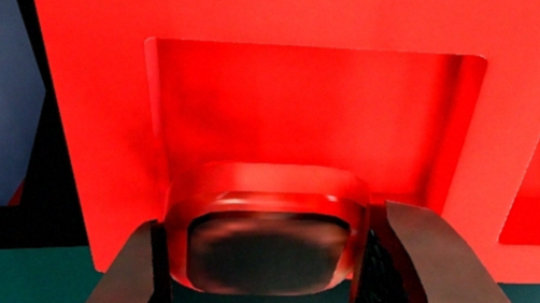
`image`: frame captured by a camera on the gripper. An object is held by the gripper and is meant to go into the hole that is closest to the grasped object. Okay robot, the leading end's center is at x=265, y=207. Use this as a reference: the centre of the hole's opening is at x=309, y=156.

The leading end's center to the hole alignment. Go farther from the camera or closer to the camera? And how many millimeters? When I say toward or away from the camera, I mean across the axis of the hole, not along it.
closer, 6.1 mm
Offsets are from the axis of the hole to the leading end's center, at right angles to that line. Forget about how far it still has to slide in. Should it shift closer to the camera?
Yes
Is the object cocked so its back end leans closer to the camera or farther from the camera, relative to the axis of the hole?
farther
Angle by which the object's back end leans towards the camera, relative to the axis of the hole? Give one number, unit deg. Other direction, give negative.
-8.8
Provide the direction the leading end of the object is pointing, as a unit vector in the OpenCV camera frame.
[-0.03, -0.83, 0.55]
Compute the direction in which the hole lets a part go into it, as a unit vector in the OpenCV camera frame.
[-0.04, -0.74, 0.67]
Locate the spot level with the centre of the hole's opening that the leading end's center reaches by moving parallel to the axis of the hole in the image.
x=265, y=178
